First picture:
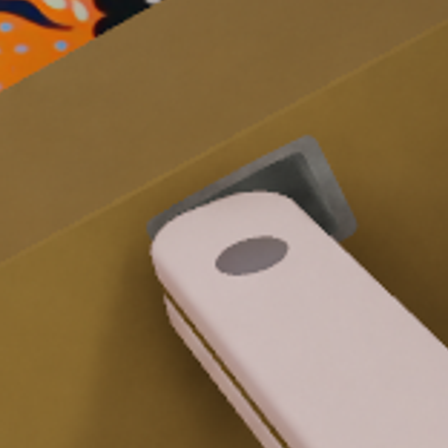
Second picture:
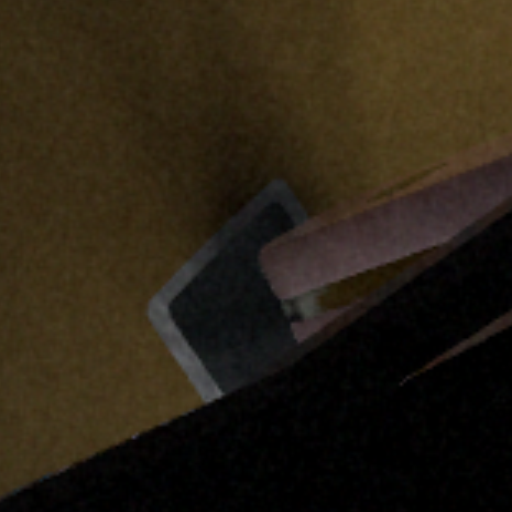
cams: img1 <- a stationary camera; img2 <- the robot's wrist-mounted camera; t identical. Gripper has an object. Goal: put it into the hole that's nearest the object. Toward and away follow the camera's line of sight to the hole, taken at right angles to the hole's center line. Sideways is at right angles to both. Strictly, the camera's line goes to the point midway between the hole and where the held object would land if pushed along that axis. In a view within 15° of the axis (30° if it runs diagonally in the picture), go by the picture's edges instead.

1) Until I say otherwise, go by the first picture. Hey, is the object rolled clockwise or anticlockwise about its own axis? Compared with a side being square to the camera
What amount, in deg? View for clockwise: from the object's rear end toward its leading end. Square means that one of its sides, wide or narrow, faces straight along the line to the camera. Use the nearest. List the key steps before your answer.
Across its leading end, its midline runs from (162, 263) to (263, 223)
Square to the camera, that would run from (172, 279) to (255, 206)
So it's rolled about 23° clockwise
Answer: Clockwise, 23°
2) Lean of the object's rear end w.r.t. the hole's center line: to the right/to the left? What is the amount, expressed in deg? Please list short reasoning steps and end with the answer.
Leading end at (213, 243)
20 mm back along its center line: (306, 348)
If it were straight, that would be at (270, 359)
The difference has a component of 36.3 px to the right
At about 14.26 px/mm, that's 36.3 / 14.26 = 2.5 mm
Its rear end leans asin(2.5 / 20) = 7° that way, so its leading end points to the left
Answer: Right, 7°
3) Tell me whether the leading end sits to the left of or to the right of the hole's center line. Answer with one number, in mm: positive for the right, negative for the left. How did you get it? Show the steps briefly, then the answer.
Leading end at (213, 243), hole at (252, 226)
Gap along the axis ≈ 1.8 mm
Pushed straight in, it lands at (208, 234)
Its miss has a component of 42.1 px to the left
Scale that way ≈ 12.45 px/mm
Offset = 42.1 / 12.45 = 3.4 mm
Answer: -3.4
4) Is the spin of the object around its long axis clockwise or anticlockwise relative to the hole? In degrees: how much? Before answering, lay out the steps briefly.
Across its leading end, its midline runs from (162, 263) to (263, 223)
Matched to the hole, that would run from (166, 272) to (260, 214)
So it's rolled about 12° clockwise
Answer: Clockwise, 12°
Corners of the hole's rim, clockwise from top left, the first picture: (161, 222), (300, 147), (341, 230), (206, 302)
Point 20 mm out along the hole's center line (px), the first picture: (314, 338)
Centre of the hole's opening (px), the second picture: (260, 306)
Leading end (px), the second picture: (319, 284)
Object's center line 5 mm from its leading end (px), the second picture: (370, 266)
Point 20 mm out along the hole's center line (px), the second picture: (505, 213)
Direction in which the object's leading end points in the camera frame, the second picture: [-0.68, 0.31, 0.67]
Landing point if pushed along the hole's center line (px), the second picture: (299, 292)
